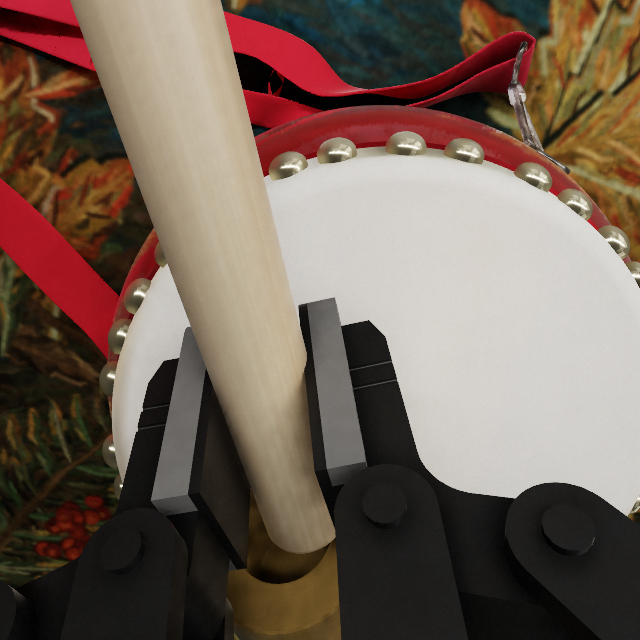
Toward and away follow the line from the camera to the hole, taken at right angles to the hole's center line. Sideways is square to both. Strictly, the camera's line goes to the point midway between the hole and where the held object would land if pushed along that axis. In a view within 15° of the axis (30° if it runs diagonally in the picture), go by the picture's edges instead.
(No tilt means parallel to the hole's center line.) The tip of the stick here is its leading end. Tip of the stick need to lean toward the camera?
No

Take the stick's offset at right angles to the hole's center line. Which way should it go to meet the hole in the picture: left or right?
Left

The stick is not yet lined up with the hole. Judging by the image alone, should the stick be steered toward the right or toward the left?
Toward the left

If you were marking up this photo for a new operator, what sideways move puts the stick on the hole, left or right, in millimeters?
Left, 4.9 mm
